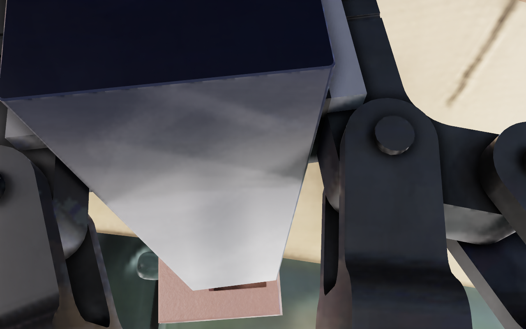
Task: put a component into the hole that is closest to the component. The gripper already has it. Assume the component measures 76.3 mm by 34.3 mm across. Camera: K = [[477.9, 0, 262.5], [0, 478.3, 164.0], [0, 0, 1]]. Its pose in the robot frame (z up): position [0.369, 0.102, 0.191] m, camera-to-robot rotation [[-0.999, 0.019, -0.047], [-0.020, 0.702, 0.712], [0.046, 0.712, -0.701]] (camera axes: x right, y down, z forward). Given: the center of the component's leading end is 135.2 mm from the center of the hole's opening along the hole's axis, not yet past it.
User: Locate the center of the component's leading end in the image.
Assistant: (225, 195)
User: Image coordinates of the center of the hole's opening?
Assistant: (234, 229)
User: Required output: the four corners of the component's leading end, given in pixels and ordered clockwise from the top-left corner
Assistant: (180, 120), (254, 112), (277, 280), (191, 291)
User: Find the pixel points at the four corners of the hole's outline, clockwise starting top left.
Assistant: (205, 177), (258, 172), (266, 286), (208, 291)
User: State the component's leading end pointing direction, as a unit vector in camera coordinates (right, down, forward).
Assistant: [-0.01, 0.37, 0.93]
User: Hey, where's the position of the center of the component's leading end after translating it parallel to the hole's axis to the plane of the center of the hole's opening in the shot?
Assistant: (255, 244)
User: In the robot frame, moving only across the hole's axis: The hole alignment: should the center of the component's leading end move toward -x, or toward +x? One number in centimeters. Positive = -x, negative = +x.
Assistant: -1.45
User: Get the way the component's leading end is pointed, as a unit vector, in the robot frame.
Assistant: [-0.02, 0.92, -0.39]
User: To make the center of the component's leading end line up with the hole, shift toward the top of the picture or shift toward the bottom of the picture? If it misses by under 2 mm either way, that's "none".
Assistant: Up
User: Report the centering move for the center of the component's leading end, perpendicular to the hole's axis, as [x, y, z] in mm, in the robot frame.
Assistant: [14.5, -3.4, -10.9]
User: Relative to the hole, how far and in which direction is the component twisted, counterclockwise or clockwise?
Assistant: It's twisted 3° counterclockwise.
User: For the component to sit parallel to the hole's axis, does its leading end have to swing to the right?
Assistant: Yes
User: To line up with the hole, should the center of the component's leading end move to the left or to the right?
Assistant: Left
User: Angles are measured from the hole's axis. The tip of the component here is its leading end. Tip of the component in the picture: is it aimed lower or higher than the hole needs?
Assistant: lower
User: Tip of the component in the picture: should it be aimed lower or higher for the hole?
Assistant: higher
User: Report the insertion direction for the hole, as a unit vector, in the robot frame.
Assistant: [-0.12, 0.89, -0.43]
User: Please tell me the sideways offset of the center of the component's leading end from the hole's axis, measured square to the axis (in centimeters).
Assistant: 1.85 cm
